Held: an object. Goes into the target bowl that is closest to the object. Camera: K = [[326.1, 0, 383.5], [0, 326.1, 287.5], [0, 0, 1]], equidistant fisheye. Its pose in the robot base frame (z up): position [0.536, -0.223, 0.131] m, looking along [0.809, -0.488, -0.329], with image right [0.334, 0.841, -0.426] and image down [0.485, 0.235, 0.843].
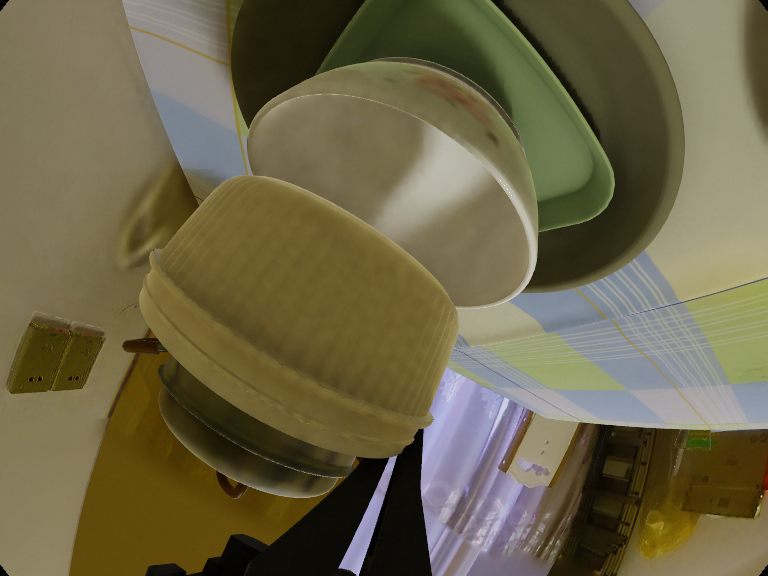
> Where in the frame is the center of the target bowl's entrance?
[375, 225]

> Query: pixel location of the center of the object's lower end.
[345, 249]

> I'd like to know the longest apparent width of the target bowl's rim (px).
304

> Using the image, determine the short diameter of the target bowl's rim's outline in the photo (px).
166

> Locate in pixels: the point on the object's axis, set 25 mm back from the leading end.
[311, 304]

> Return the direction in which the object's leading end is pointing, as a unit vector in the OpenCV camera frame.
[0.50, -0.85, 0.15]

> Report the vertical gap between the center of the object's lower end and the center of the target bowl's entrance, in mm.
13

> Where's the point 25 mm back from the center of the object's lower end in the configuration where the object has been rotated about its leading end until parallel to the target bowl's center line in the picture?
[313, 304]

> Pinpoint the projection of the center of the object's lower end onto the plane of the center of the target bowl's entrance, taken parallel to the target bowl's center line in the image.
[360, 224]

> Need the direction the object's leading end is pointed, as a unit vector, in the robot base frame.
[-0.12, 0.15, -0.98]

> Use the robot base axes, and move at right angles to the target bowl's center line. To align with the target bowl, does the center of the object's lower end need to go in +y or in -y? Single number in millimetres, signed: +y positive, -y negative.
8

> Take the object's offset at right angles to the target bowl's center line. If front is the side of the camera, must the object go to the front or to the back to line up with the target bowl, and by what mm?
To the front, 6 mm.

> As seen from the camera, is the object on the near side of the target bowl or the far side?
far

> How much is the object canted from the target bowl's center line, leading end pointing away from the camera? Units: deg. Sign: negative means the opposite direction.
-11.1

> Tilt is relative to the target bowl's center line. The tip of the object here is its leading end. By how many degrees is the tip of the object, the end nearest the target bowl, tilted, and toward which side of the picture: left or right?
2.2° to the right

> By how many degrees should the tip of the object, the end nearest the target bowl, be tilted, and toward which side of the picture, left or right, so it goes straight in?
2.2° to the left
